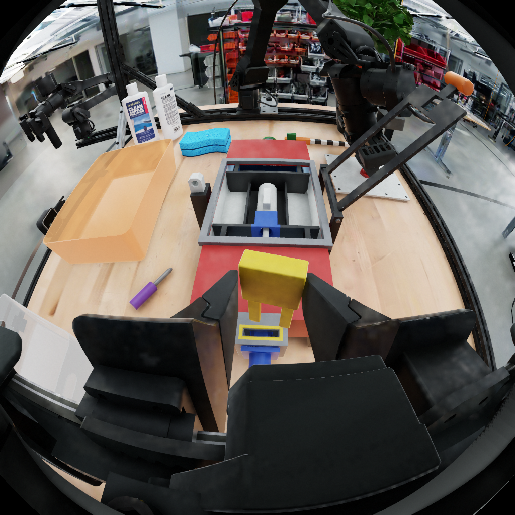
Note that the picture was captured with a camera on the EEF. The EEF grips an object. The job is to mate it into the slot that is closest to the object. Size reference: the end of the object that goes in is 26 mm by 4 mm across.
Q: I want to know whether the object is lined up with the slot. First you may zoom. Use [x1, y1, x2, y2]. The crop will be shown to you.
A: [180, 230, 330, 380]
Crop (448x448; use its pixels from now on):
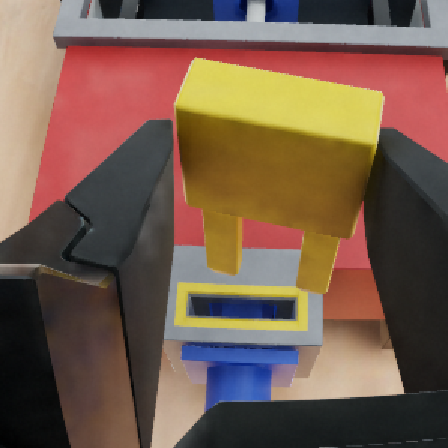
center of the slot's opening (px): [241, 306]
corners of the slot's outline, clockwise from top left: [188, 292], [297, 296], [297, 320], [186, 316]
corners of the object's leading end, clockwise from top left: [214, 263], [324, 287], [322, 297], [211, 273]
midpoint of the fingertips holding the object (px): [269, 154]
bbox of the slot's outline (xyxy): [186, 292, 297, 320]
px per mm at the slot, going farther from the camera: 3.6
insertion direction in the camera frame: [0.02, 0.58, 0.82]
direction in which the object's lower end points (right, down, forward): [0.01, 0.67, 0.74]
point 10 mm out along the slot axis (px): [241, 295]
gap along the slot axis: 30 mm
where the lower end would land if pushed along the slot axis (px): [264, 317]
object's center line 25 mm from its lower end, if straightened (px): [271, 237]
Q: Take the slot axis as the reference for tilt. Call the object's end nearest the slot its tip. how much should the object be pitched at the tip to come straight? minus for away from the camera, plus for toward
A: -7.1°
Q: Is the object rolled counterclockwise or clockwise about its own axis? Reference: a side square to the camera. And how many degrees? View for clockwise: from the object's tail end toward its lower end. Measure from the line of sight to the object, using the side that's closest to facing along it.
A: 9.3° clockwise
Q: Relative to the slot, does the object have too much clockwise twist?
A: Yes.
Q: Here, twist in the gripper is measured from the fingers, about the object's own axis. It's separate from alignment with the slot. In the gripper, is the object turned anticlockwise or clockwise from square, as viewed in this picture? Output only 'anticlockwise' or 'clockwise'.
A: clockwise
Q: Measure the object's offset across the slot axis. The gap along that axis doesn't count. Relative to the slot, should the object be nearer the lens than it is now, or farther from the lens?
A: Farther
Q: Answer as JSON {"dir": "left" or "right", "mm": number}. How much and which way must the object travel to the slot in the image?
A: {"dir": "left", "mm": 6}
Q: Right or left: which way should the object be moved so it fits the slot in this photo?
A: left
